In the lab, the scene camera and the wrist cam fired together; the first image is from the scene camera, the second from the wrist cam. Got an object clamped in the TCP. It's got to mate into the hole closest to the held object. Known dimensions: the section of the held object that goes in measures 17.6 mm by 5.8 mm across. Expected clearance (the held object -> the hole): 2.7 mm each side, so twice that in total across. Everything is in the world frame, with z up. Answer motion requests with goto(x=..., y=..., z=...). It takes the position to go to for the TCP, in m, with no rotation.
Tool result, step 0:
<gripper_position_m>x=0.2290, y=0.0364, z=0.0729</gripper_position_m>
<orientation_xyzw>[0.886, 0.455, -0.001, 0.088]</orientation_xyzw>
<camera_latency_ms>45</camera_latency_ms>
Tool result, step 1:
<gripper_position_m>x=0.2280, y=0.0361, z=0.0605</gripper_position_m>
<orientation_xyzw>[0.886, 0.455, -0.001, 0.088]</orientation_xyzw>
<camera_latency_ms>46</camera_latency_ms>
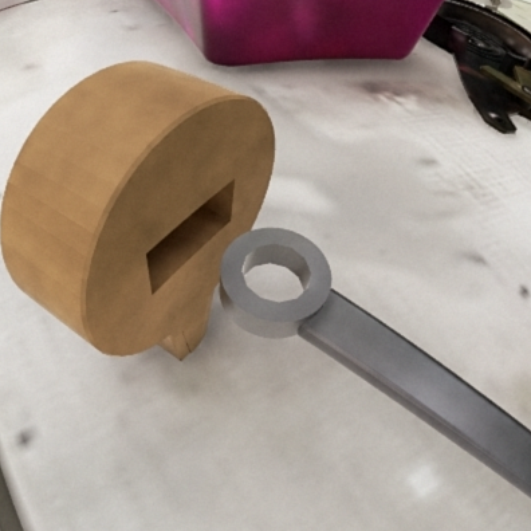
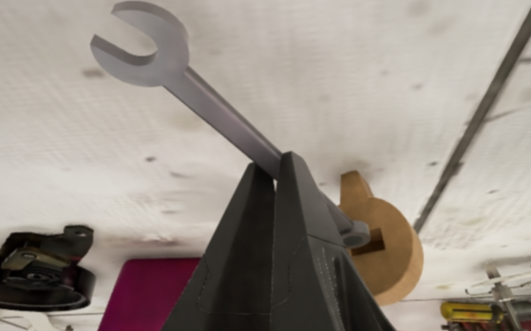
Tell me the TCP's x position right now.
0.2280 m

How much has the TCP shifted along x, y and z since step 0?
x=-0.0010, y=-0.0003, z=-0.0124
